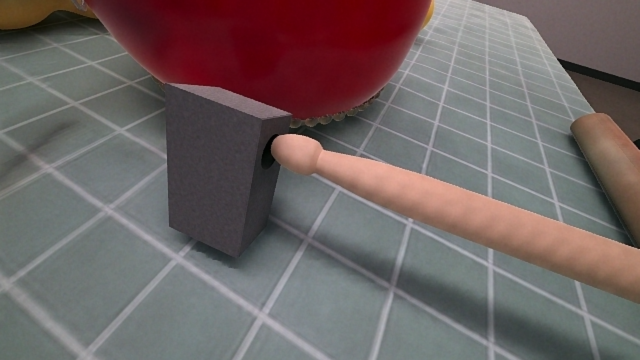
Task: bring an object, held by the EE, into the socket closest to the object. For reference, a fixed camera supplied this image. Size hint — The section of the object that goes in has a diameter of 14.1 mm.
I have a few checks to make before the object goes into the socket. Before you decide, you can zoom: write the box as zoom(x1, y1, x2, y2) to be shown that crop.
zoom(160, 50, 370, 260)
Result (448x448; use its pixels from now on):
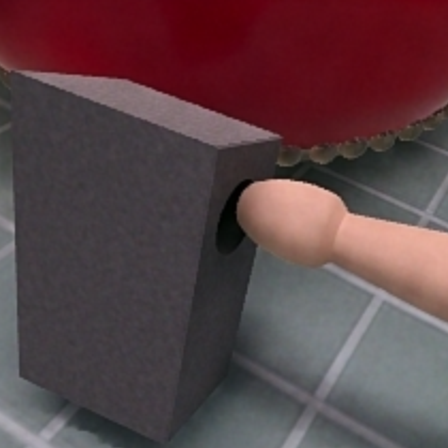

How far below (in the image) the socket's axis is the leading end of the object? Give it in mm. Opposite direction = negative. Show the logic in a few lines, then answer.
Leading end at x=243, y=203, socket at x=237, y=218
Gap along the axis ≈ 0.7 mm
Pushed straight in, it lands at x=240, y=201
Its miss has a component of 16.0 px up in the image
Scale that way ≈ 5.55 px/mm
Offset = 16.0 / 5.55 = 2.9 mm
=> -2.9

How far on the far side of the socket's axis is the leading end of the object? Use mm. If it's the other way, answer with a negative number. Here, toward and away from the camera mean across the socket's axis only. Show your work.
Leading end at x=243, y=203, socket at x=237, y=218
Gap along the axis ≈ 0.7 mm
Pushed straight in, it lands at x=240, y=201
Its miss has a component of 3.6 px closer to the camera
Scale that way ≈ 2.17 px/mm
Offset = 3.6 / 2.17 = 1.7 mm
=> -1.7

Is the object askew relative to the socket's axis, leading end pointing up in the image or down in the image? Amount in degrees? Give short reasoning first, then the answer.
Leading end at x=243, y=203
30 mm back along its center line: x=402, y=260
If it were straight, that would be at x=401, y=264
The difference has a component of 3.7 px up in the image
At about 5.9 px/mm, that's 3.7 / 5.9 = 0.6 mm
Its back end leans asin(0.6 / 30) = 1° that way, so its leading end points down in the image
=> down, 1°
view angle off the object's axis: 68°
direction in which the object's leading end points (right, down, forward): [-0.93, -0.35, 0.12]
